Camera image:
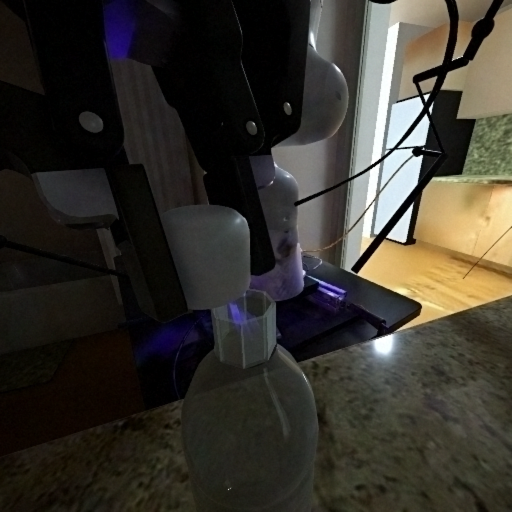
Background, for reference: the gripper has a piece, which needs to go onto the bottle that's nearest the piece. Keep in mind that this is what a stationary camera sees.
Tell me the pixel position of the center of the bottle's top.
[242, 303]
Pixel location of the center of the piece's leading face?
[206, 281]
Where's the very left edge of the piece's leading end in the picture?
[160, 285]
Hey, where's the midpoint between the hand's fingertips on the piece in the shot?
[212, 289]
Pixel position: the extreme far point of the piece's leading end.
[207, 260]
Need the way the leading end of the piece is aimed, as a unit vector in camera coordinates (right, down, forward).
[-0.02, 0.88, 0.47]
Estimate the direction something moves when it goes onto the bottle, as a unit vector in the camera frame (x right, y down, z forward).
[0.04, 0.93, 0.36]
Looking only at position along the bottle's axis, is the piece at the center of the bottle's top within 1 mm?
no
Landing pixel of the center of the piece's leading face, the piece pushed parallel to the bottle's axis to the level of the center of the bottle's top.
[210, 308]
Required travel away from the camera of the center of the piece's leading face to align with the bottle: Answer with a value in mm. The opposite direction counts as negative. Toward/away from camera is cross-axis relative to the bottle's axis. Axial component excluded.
+1
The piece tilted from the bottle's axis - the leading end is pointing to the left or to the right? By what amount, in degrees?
left, 2°
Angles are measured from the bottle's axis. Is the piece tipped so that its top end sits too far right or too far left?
right
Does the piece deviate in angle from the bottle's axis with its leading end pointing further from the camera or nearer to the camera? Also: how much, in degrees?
further, 7°
